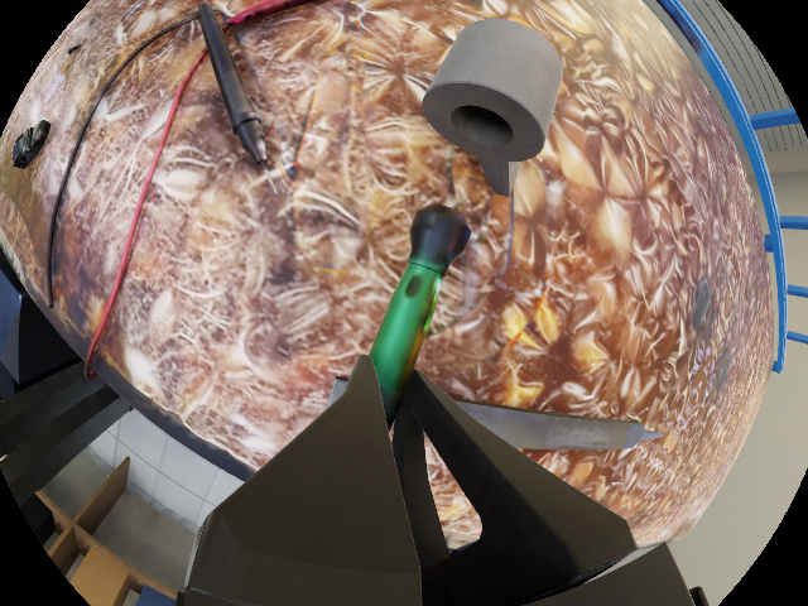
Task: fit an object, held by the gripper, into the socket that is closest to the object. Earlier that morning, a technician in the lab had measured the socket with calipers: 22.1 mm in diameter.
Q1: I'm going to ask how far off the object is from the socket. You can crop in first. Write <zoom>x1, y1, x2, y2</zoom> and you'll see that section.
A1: <zoom>190, 10, 550, 370</zoom>
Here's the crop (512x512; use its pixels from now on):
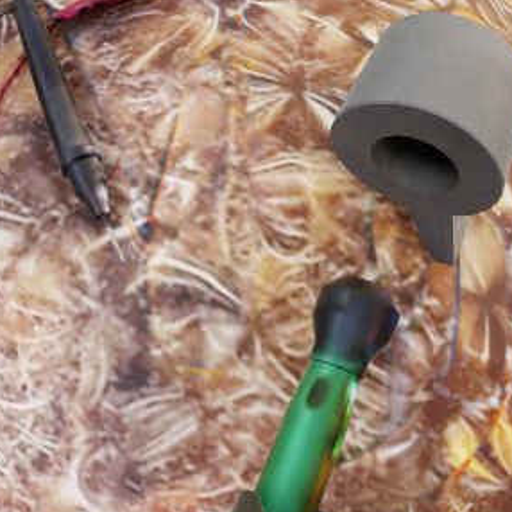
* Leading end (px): x=365, y=288
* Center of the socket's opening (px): x=414, y=166
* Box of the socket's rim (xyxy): [370, 135, 459, 193]
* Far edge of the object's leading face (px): x=361, y=297
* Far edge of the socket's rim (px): x=406, y=187
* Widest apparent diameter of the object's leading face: 69 px
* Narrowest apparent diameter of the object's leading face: 20 px
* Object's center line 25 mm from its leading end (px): x=327, y=391
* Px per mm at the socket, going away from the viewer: 2.2
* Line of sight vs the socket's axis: 56 deg
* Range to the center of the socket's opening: 10.8 cm
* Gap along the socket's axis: 32.8 mm
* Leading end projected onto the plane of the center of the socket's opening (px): x=411, y=176
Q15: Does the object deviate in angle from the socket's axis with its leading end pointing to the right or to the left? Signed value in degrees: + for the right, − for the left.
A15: -2
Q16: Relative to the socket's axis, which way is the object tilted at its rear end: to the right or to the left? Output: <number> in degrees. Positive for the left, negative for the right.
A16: -2
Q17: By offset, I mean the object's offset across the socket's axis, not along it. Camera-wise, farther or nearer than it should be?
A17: Farther
